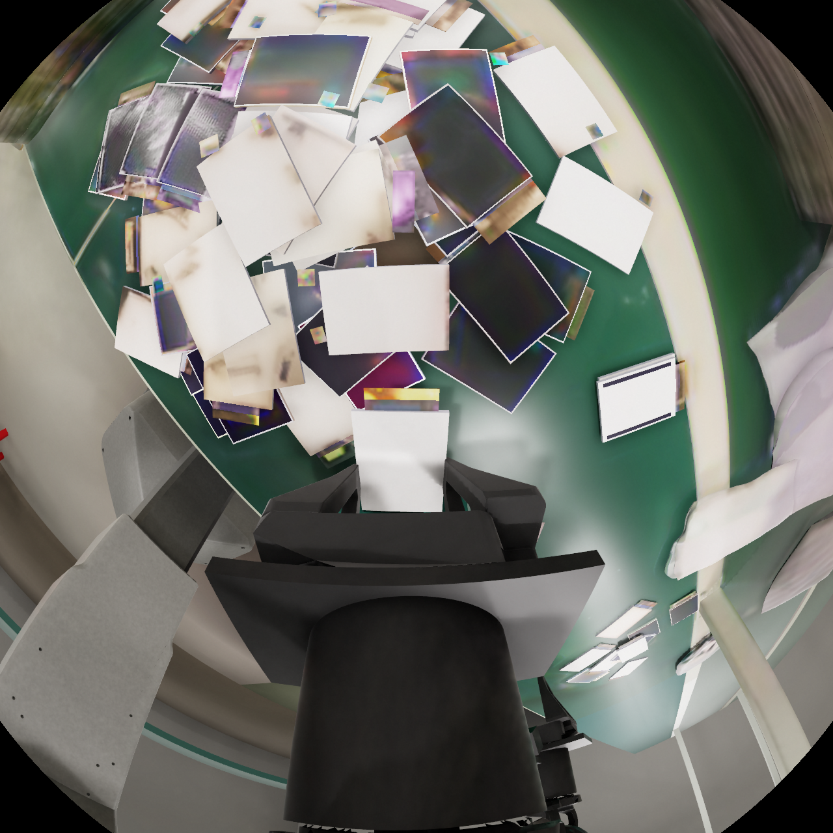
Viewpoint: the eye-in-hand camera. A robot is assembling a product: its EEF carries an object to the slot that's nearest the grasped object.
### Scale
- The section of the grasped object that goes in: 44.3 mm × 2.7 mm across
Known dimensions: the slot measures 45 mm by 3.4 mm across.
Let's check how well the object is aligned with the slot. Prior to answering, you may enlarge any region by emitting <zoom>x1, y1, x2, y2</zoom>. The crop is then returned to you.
<zoom>310, 390, 490, 570</zoom>
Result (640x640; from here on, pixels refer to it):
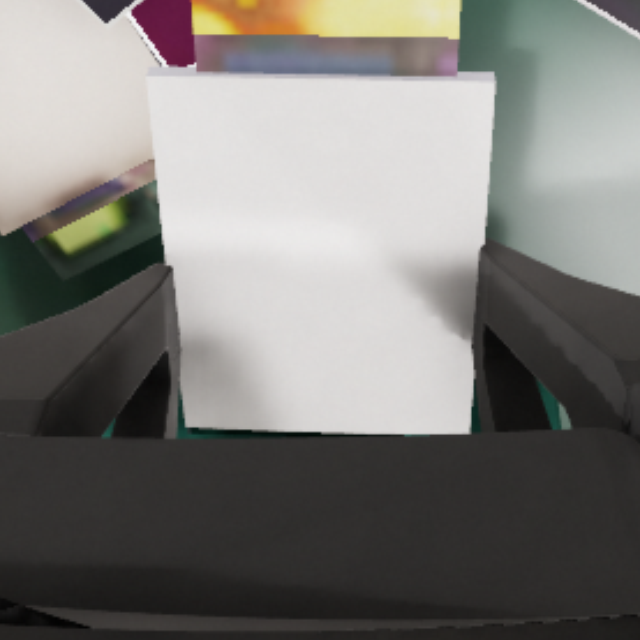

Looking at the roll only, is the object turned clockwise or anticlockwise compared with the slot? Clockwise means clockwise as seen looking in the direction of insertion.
clockwise

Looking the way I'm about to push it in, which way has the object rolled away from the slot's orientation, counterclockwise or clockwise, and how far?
Clockwise, 2°.

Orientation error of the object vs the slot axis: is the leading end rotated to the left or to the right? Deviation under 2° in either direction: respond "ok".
ok

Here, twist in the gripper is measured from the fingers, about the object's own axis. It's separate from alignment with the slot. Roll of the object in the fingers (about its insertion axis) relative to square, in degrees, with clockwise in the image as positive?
4°

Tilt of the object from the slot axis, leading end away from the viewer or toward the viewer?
toward

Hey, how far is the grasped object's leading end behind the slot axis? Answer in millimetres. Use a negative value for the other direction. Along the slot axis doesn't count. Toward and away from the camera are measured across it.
-2.7

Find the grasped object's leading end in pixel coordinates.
[327, 427]

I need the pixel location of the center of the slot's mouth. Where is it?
[327, 427]

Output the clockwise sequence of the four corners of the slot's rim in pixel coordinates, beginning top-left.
[188, 416], [468, 417], [469, 435], [186, 433]

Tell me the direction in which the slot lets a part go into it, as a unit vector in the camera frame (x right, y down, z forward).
[-0.01, 0.74, 0.67]

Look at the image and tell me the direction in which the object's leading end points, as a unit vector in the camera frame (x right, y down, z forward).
[-0.02, 0.86, 0.52]

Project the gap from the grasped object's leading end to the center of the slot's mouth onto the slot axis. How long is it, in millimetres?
4.1 mm

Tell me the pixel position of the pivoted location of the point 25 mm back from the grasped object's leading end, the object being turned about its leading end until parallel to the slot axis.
[323, 330]

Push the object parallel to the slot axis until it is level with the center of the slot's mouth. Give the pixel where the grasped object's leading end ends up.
[327, 441]
